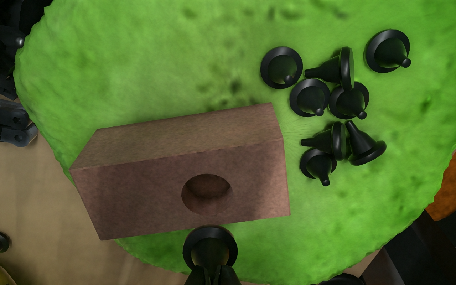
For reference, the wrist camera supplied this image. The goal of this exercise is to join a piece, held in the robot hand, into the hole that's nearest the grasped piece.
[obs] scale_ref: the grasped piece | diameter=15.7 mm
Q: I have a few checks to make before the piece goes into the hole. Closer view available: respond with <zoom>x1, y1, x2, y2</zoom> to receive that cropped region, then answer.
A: <zoom>120, 105, 300, 285</zoom>
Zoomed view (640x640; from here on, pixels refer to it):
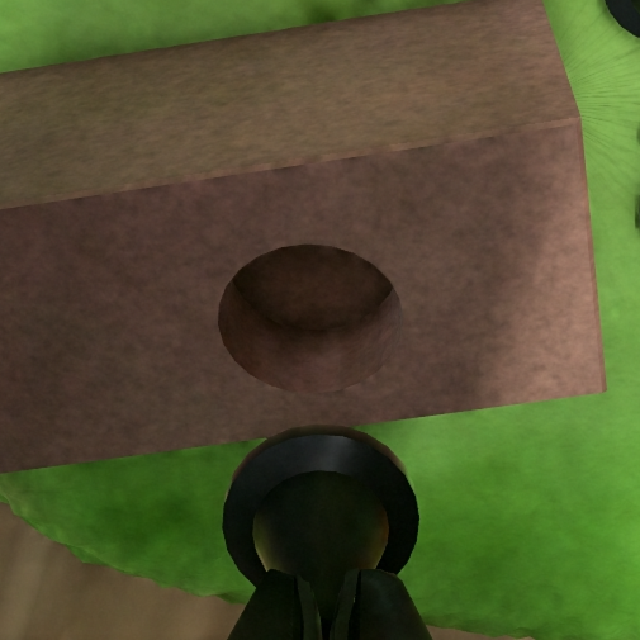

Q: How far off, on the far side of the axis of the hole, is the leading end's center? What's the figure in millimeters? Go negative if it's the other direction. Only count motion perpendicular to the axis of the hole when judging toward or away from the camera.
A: 2

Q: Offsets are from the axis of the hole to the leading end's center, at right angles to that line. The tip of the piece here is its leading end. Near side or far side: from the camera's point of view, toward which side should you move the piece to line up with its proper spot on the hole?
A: Near side

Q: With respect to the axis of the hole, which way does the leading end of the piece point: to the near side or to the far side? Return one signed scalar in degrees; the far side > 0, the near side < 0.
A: 13

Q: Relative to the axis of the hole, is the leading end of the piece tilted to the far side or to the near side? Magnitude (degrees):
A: far side, 13 degrees
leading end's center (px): (321, 504)
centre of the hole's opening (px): (310, 321)
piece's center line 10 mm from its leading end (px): (319, 579)
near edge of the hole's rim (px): (314, 243)
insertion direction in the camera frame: [-0.02, -0.48, 0.88]
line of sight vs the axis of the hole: 37 degrees
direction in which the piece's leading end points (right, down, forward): [-0.03, -0.27, 0.96]
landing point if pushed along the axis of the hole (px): (327, 335)
